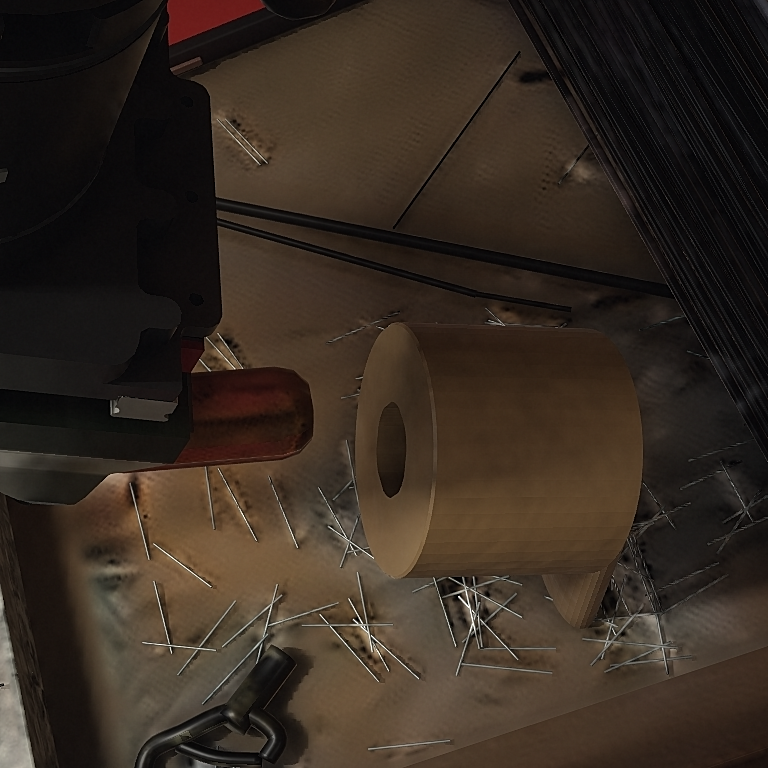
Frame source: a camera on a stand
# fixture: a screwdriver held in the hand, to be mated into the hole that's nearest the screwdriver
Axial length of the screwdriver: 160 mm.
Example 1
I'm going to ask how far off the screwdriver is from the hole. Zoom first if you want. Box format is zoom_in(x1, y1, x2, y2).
zoom_in(80, 250, 410, 580)
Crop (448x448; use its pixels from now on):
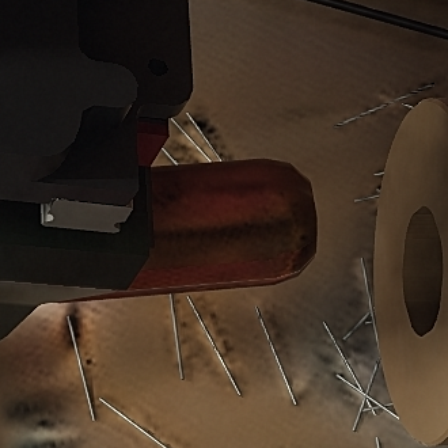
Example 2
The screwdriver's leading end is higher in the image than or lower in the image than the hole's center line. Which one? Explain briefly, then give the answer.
Leading end at [317, 217], hole at [422, 271]
Gap along the axis ≈ 17.5 mm
Pushed straight in, it lands at [419, 219]
Its miss has a component of 52.2 px up in the image
Scale that way ≈ 6.02 px/mm
Offset = 52.2 / 6.02 = 8.7 mm
=> higher
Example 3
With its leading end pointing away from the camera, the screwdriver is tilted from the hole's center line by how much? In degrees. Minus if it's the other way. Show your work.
If it were straight, the screwdriver would be seen about 75° from end-on
It's seen about 84° from end-on
Its back end leans 84 - 75 = 9° away from the camera, so its leading end points towards the camera
=> -9
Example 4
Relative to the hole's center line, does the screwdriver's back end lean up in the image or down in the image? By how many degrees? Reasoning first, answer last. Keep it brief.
Leading end at [317, 217]
20 mm back along its center line: [195, 227]
If it were straight, that would be at [196, 216]
The difference has a component of 11.0 px down in the image
At about 6.2 px/mm, that's 11.0 / 6.2 = 1.8 mm
Its back end leans asin(1.8 / 20) = 5° that way, so its leading end points up in the image
=> down, 5 deg
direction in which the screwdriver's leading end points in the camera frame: [0.98, -0.08, 0.16]
